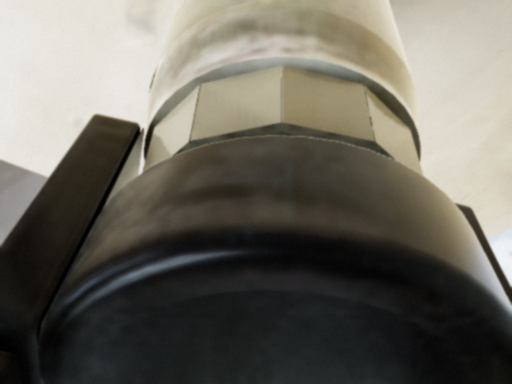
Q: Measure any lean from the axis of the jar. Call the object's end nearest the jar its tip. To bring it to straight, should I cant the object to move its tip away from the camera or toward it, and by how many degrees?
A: Tip toward the camera, 13°
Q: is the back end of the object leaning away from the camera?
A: no
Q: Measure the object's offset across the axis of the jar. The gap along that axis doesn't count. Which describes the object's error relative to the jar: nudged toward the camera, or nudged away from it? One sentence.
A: It's nudged toward the camera.
